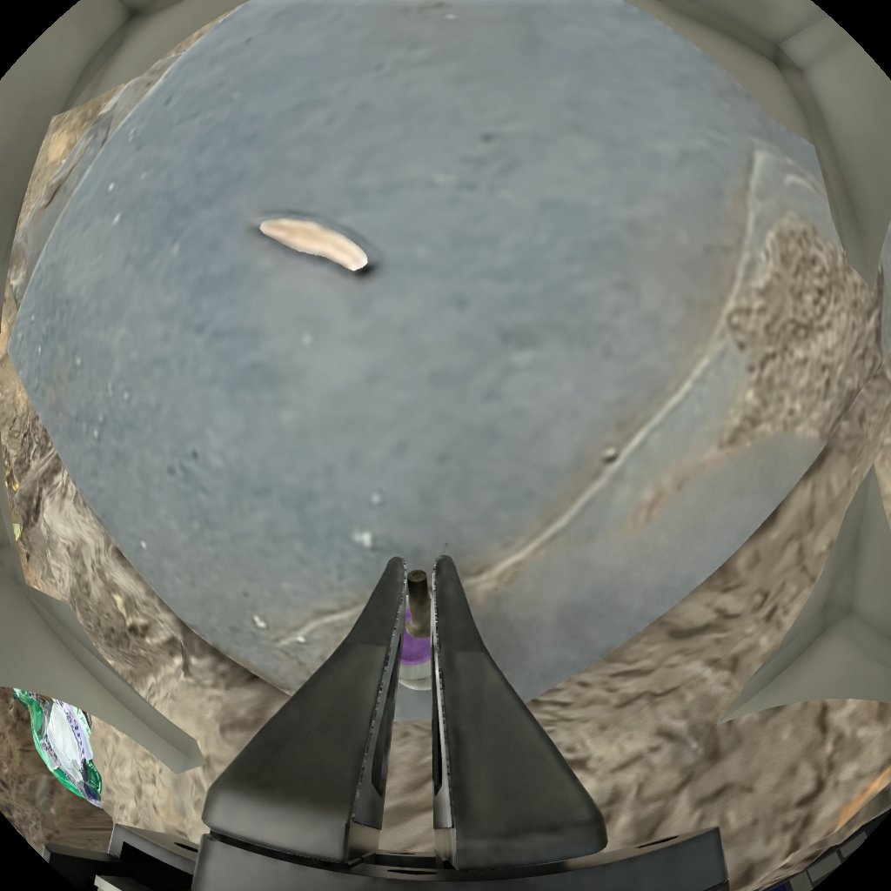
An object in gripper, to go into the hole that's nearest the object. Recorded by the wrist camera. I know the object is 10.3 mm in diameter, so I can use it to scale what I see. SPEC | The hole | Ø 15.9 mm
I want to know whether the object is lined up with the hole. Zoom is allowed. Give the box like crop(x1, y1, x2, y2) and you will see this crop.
crop(360, 550, 510, 700)
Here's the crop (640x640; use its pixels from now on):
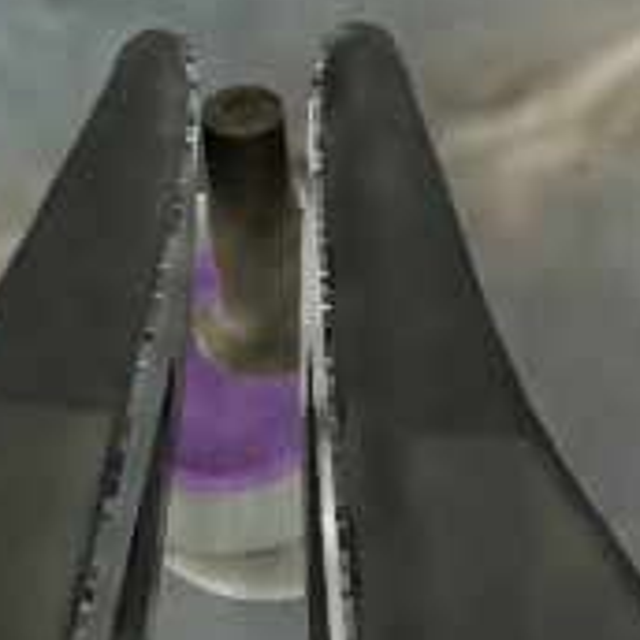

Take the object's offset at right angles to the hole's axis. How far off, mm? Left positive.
-4 mm

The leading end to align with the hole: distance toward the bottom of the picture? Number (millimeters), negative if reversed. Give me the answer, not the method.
+2

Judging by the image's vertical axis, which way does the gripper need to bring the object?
Down

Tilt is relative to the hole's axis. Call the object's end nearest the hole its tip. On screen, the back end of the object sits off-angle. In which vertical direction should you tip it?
Down

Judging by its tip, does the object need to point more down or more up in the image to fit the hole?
up

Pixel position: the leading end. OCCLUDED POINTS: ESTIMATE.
(267, 342)

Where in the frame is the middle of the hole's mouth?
(219, 370)

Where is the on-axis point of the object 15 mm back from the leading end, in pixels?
(250, 188)

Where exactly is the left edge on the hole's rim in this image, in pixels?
(109, 367)

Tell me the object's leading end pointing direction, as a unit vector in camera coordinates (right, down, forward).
[0.04, 0.94, 0.35]

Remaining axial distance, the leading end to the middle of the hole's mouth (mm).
Unclear when looking along the axis: probably 0 to 12 mm. A side view would settle it.

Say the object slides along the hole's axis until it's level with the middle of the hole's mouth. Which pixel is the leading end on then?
(270, 349)

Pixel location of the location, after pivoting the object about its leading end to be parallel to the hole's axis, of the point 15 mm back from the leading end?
(246, 286)
